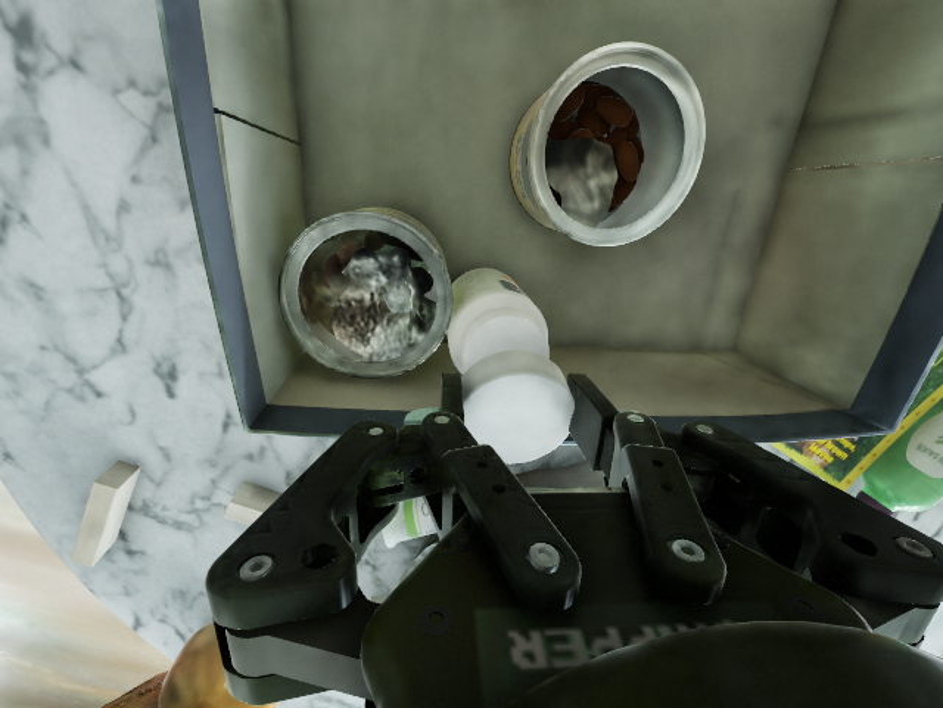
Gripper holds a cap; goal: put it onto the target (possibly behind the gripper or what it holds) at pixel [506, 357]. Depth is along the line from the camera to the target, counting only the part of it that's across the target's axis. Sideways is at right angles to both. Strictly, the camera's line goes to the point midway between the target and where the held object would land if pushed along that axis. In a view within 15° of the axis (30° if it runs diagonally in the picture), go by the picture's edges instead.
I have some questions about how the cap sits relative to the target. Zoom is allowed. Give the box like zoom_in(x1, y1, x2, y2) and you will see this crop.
zoom_in(400, 250, 610, 460)
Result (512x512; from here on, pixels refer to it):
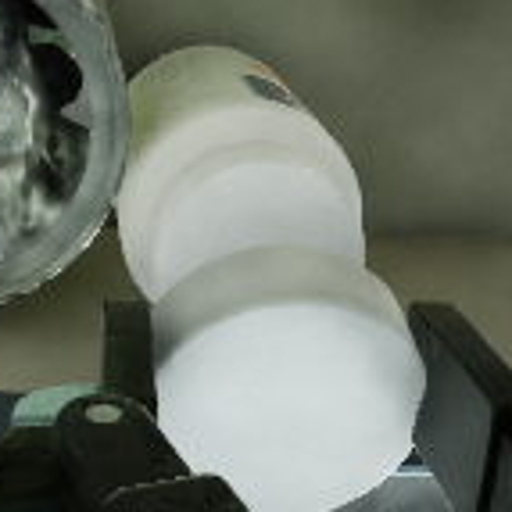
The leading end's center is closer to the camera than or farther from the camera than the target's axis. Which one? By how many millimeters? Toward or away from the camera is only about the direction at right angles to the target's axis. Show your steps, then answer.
Leading end at x=270, y=359, target at x=260, y=263
Gap along the axis ≈ 24.5 mm
Pushed straight on, it lands at x=247, y=300
Its miss has a component of 28.9 px farther from the camera
Scale that way ≈ 4.7 px/mm
Offset = 28.9 / 4.7 = 6.1 mm
Answer: Farther, 6.1 mm
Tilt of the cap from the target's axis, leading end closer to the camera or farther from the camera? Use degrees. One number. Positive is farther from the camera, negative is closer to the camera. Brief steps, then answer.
If it were straight, the cap would be seen about 30° from end-on
It's seen about 40° from end-on
Its tail end leans 40 - 30 = 10° farther from the camera, so its leading end points closer to the camera
Answer: -10
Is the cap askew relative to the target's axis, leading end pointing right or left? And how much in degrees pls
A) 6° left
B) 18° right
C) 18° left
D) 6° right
D
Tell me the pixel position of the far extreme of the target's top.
x=297, y=350
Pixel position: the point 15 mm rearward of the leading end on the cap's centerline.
x=283, y=418
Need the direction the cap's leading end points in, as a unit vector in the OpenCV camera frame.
[-0.06, -0.54, 0.84]
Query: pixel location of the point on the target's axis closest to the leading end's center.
x=285, y=318
